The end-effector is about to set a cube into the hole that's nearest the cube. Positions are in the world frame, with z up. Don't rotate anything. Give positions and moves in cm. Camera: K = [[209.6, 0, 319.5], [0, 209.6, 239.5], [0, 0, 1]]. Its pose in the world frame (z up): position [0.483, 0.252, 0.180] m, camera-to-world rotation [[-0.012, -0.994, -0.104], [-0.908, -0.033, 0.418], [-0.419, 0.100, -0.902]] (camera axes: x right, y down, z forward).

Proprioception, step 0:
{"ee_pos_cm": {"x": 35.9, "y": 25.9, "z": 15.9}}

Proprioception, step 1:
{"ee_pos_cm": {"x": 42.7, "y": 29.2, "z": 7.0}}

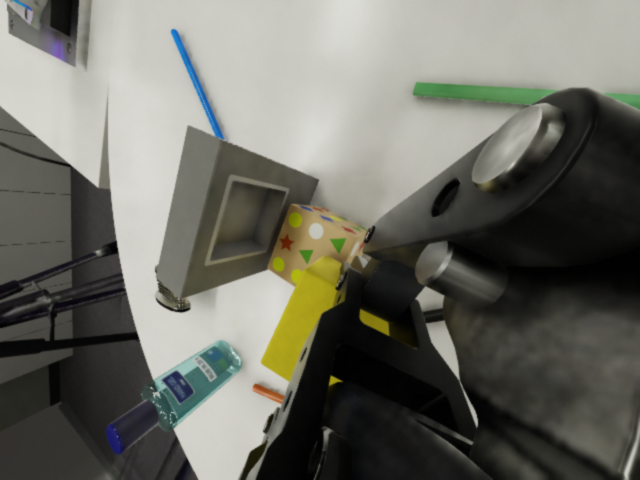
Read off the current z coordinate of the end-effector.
7.0 cm
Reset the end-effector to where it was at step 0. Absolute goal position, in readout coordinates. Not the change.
{"x": 35.9, "y": 25.9, "z": 15.9}
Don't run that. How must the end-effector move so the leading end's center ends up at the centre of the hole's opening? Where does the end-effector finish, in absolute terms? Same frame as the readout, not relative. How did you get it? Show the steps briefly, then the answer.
Now at {"x": 42.7, "y": 29.2, "z": 7.0}
Move by {"x": 4.2, "y": 4.2, "z": -1.3}
x: 42.7 + 4.2 = 46.9
y: 29.2 + 4.2 = 33.4
z: 7.0 - 1.3 = 5.7
Answer: {"x": 46.9, "y": 33.4, "z": 5.7}
